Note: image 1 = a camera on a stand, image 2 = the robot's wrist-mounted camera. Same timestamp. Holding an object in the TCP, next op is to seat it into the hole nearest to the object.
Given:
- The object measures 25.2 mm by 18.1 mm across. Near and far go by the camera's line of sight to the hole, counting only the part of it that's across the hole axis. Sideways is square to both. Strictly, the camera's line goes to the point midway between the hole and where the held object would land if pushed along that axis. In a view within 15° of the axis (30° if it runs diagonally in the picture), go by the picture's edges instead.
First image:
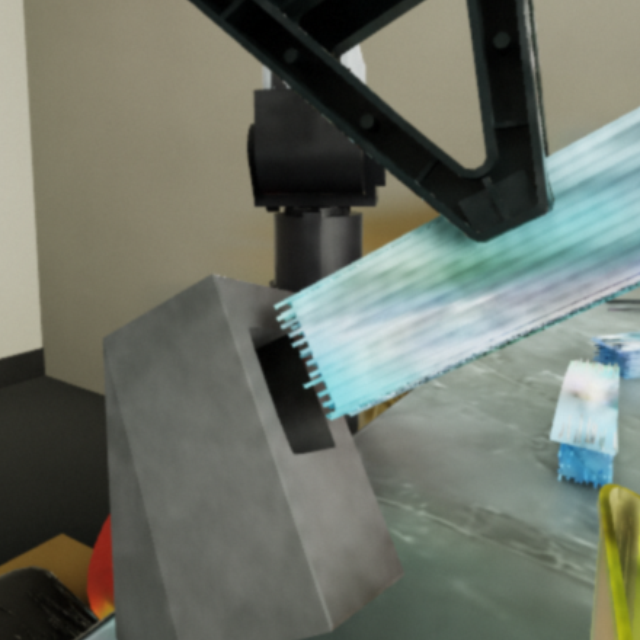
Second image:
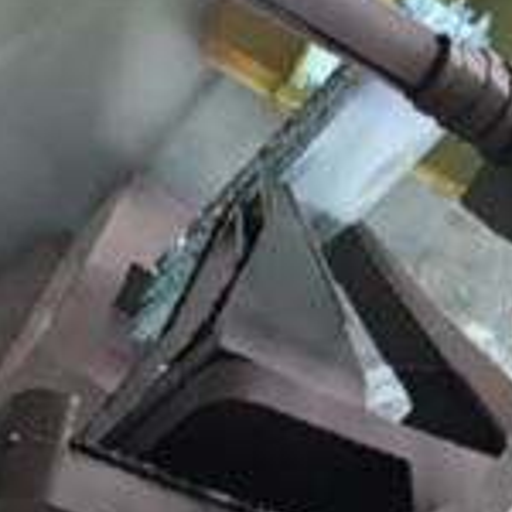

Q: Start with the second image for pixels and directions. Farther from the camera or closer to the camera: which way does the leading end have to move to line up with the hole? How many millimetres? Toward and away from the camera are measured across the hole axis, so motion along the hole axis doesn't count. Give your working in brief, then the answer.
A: The second image: leading end at [171, 317], hole at [152, 321]
The first image: leading end at [311, 363], hole at [292, 387]
Let g be the gap along the axis, d the offset away from the second image's camera, and s the offset to the right in the second image
s ≈ 2.5 mm
In the second image it looks 3.7 mm out along the axis: 0.72 g + 0.69 d - 0.01 s = 3.7
In the first image it looks 5.9 mm out along the axis: 0.89 g - 0.2 d - 0.4 s = 5.9
Solving: g = 7.3 mm, d = -2.2 mm
So: 2.2 mm farther
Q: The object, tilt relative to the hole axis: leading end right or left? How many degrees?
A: 1° right
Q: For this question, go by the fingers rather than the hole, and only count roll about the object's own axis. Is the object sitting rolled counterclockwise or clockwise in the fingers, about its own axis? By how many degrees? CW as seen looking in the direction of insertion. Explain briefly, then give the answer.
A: Across its leading end, its midline runs from [138, 297] to [204, 337]
Square in the fingers, that would run from [137, 301] to [205, 333]
So it's rolled about 8° clockwise
So: 8° clockwise
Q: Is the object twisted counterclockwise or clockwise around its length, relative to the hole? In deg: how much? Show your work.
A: Across its leading end, its midline runs from [138, 297] to [204, 337]
Matched to the hole, that would run from [138, 296] to [204, 338]
So it's rolled about 2° counterclockwise
So: 2° counterclockwise
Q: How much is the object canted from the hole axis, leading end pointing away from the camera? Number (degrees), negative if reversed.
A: 1
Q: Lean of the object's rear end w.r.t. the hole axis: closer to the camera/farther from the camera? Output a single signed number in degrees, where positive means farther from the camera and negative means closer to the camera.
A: -1
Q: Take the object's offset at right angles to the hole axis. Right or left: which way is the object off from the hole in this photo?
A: It's off to the right.
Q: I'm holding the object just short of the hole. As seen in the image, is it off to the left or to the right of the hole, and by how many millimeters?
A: To the right, 2.5 mm
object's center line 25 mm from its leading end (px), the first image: [416, 311]
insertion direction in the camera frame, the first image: [-0.78, 0.47, 0.42]
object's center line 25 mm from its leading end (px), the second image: [230, 258]
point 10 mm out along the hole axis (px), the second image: [174, 299]
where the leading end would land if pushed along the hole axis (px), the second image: [155, 333]
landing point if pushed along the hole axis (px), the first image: [284, 376]
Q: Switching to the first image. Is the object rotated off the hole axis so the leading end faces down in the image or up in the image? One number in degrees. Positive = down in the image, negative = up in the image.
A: 1
